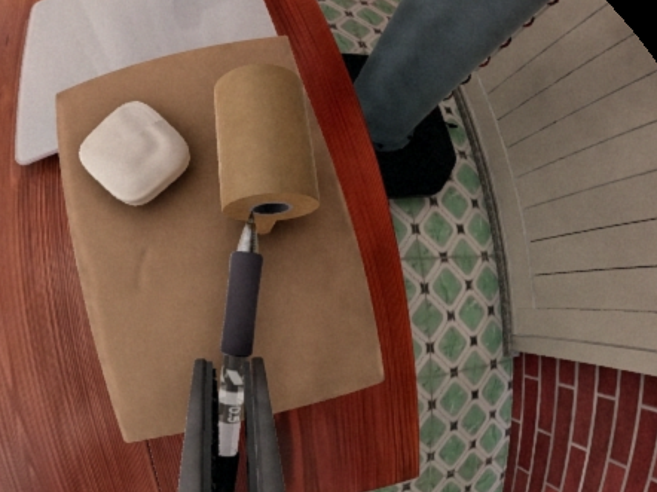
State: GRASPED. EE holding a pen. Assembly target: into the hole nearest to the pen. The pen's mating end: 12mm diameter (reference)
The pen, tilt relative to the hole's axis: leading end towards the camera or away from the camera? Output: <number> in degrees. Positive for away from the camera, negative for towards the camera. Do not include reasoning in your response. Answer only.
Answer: -3
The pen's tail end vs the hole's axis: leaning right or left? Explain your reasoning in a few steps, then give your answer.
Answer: Leading end at (252, 210)
50 mm back along its center line: (236, 345)
If it were straight, that would be at (262, 347)
The difference has a component of 25.9 px left
At about 2.75 px/mm, that's 25.9 / 2.75 = 9.4 mm
Its tail end leans asin(9.4 / 50) = 11° that way, so its leading end points right
Final answer: left
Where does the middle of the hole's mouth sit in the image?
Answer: (271, 208)
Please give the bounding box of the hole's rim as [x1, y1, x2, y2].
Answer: [252, 203, 288, 213]
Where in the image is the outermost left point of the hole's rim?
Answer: (252, 210)
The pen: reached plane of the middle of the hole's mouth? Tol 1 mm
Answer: yes
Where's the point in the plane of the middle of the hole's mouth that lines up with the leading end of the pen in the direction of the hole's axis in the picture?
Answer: (252, 209)
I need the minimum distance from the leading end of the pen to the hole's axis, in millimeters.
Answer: 7.0
